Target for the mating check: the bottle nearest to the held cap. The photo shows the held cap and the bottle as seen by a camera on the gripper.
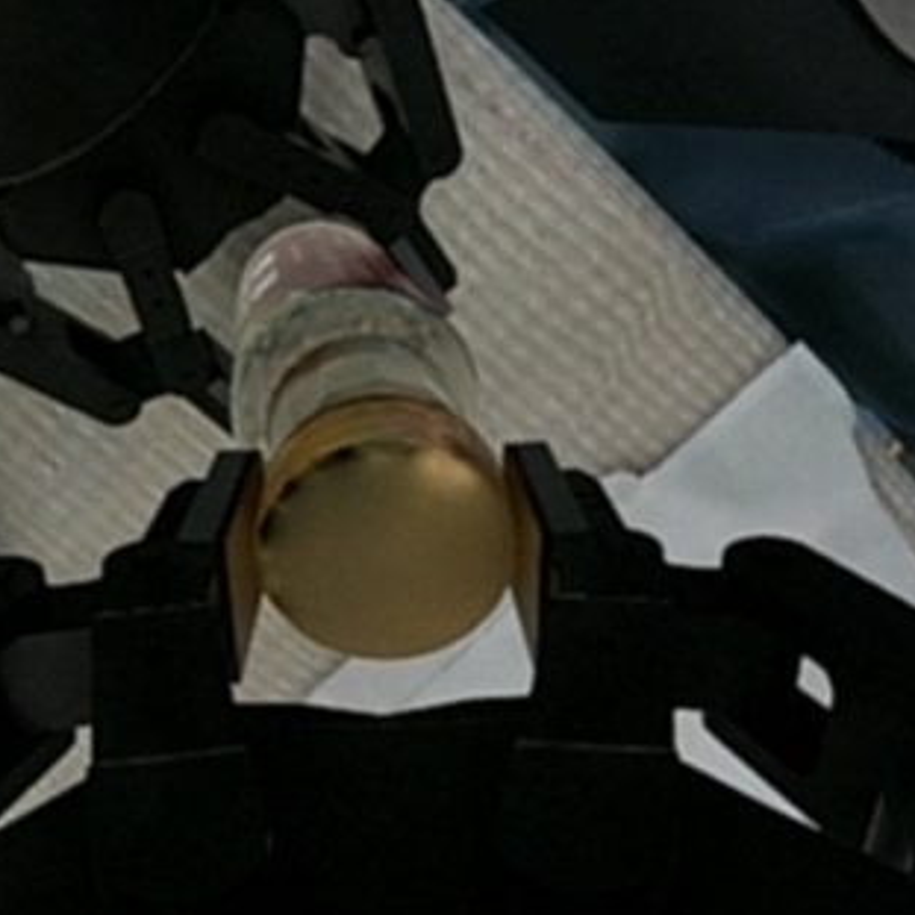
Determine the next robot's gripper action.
Swing the held cap's rear end 10° right and 3° closer to the camera, pivoting on its leading end. Shift the held cap 2 mm closer to the camera. Then push it straight on.

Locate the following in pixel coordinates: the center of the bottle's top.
[380, 473]

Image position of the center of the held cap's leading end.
[384, 503]

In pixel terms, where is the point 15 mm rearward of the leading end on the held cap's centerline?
[384, 550]

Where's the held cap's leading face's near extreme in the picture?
[344, 398]

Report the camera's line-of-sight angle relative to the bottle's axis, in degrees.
23°

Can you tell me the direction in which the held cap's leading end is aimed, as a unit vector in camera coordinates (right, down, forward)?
[-0.02, -0.26, 0.96]

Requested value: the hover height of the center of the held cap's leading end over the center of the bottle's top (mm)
8 mm

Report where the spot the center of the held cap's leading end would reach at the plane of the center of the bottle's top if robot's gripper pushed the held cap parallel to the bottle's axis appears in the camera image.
[378, 486]

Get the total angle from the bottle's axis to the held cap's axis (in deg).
10°
